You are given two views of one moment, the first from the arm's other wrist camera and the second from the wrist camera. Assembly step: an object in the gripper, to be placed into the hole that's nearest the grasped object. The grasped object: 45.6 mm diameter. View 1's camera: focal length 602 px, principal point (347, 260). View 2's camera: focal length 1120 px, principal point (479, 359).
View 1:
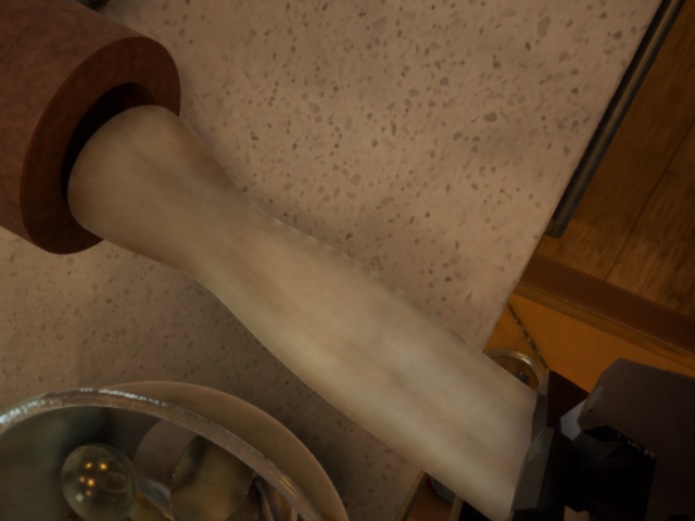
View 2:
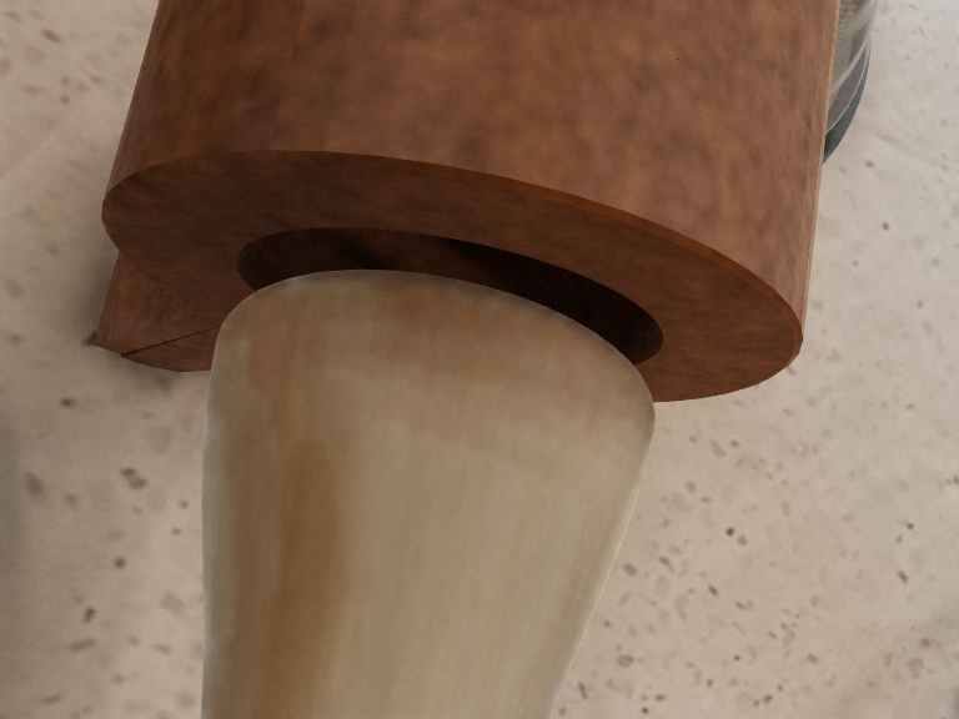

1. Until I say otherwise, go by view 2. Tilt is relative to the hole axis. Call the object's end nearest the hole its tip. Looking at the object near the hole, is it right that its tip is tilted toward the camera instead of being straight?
No
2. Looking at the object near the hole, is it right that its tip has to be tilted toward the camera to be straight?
Yes
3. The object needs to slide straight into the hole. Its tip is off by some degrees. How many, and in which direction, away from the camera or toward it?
11 degrees, away from the camera.
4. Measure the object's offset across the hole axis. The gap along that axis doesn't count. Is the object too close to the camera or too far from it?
Too close
